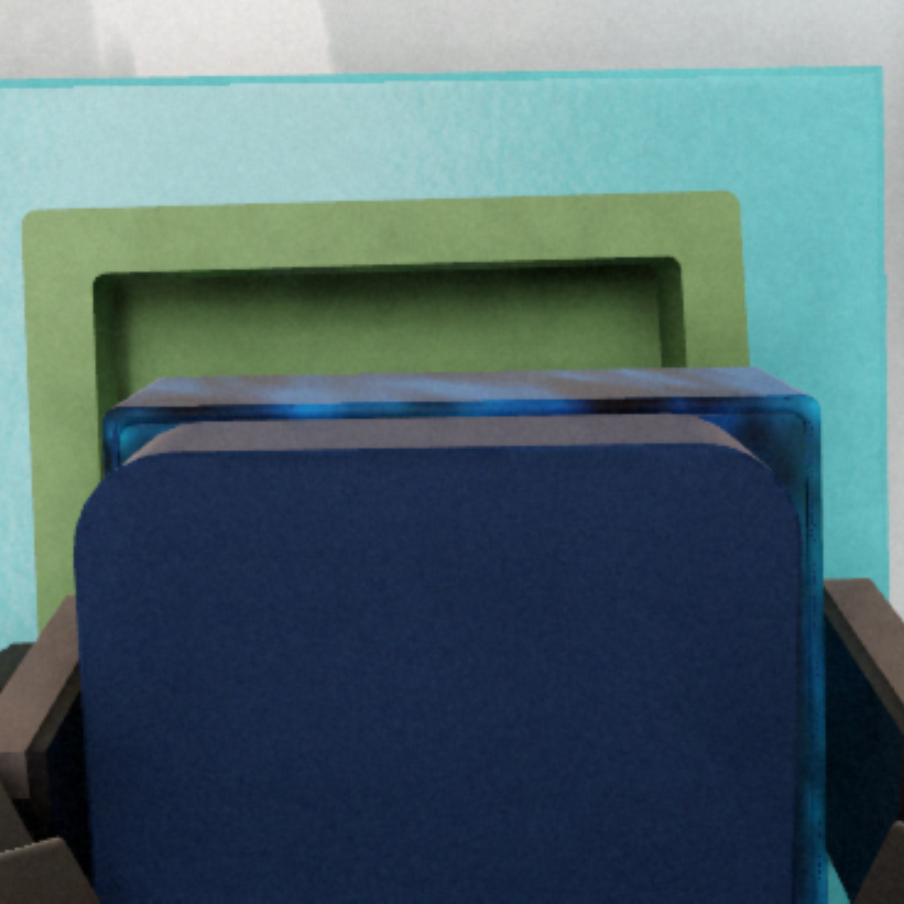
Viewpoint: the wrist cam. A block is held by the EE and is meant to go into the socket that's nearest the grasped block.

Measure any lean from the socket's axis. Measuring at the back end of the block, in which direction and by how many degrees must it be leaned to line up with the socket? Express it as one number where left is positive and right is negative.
-4°

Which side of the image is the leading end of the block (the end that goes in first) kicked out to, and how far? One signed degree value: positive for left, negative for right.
-4°

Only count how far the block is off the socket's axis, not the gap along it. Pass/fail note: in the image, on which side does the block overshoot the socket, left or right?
Right

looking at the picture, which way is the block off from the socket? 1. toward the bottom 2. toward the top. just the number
1

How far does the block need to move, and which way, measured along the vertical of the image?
10 mm toward the top

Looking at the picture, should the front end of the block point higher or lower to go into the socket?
lower

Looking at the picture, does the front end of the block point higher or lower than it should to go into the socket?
higher

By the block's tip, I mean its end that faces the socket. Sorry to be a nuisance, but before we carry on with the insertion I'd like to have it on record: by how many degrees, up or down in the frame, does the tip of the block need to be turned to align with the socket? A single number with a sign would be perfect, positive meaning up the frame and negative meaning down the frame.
-6°
